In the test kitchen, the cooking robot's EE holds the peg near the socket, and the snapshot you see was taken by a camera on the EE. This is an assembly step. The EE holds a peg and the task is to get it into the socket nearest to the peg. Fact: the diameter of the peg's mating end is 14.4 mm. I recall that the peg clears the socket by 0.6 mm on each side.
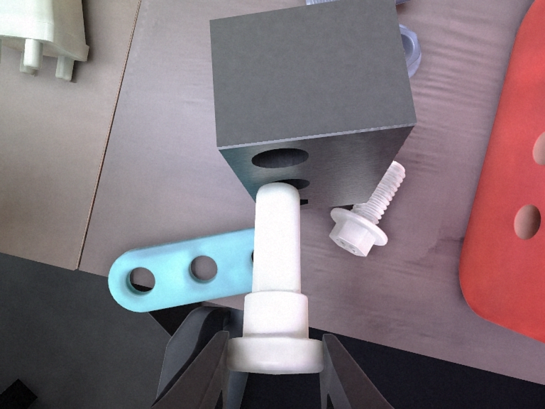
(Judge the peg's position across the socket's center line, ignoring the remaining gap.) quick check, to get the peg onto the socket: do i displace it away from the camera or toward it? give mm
away from the camera, 3 mm

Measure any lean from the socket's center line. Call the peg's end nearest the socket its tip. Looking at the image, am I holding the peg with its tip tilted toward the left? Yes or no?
No

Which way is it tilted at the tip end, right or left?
right

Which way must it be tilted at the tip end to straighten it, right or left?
left

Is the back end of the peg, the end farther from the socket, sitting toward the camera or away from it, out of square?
Toward the camera

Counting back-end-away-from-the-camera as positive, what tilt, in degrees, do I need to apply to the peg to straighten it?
13 degrees

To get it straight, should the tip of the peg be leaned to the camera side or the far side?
Lean it 13° to the camera side.

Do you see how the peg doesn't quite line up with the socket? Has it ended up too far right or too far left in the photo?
It's ended up too far left.
